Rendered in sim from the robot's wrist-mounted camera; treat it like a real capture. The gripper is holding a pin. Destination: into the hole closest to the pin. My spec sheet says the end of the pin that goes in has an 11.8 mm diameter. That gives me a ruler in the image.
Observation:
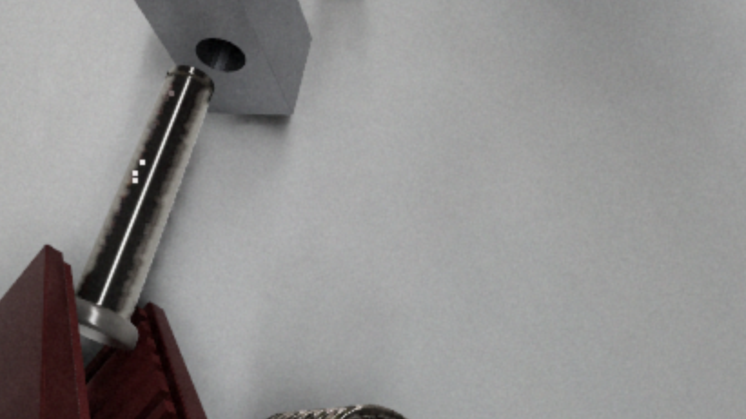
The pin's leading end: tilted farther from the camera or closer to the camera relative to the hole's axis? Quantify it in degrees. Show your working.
If it were straight, the pin would be seen about 57° from end-on
It's seen about 56° from end-on
Its rear end leans 57 - 56 = 1° closer to the camera, so its leading end points farther from the camera
=> farther, 1°
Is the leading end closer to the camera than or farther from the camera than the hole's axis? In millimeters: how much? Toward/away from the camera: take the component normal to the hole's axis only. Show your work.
Leading end at (191, 80), hole at (220, 55)
Gap along the axis ≈ 7.5 mm
Pushed straight in, it lands at (200, 56)
Its miss has a component of 7.6 px farther from the camera
Scale that way ≈ 2.45 px/mm
Offset = 7.6 / 2.45 = 3.1 mm
=> farther, 3.1 mm
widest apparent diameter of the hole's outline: 52 px
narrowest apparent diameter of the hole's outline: 31 px
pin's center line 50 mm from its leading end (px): (110, 283)
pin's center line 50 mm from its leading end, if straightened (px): (113, 285)
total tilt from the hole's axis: 1°
